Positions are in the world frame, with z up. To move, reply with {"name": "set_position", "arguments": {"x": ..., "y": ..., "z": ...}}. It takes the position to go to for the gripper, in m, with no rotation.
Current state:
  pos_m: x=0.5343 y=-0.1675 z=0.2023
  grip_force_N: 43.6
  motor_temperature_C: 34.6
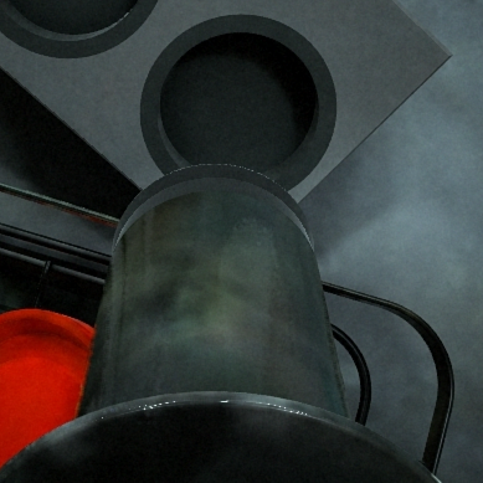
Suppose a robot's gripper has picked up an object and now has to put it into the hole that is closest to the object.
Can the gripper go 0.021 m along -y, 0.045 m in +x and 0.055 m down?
{"name": "set_position", "arguments": {"x": 0.5793, "y": -0.1885, "z": 0.1473}}
